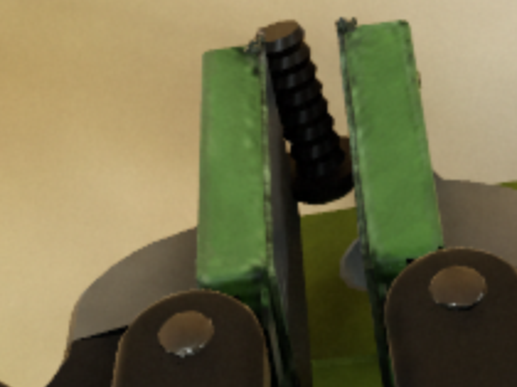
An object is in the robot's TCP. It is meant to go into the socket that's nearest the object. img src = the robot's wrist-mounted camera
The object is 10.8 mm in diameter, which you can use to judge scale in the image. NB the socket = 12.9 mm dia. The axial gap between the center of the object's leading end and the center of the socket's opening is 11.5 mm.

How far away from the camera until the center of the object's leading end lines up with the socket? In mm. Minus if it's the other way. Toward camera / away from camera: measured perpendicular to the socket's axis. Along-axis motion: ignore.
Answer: +2.7
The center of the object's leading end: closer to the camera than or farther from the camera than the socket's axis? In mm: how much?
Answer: closer, 2.7 mm
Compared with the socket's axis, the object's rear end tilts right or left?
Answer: right
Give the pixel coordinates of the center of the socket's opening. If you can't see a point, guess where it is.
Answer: (395, 250)
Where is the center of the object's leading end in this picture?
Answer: (329, 190)
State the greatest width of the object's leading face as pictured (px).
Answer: 85 px
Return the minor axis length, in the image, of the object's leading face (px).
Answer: 41 px
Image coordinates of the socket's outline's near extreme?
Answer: (408, 280)
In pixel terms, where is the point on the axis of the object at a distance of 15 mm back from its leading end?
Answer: (288, 67)
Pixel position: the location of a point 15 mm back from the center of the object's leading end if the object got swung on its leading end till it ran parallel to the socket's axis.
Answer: (279, 72)
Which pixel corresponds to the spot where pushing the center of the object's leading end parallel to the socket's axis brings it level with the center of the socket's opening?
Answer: (367, 278)
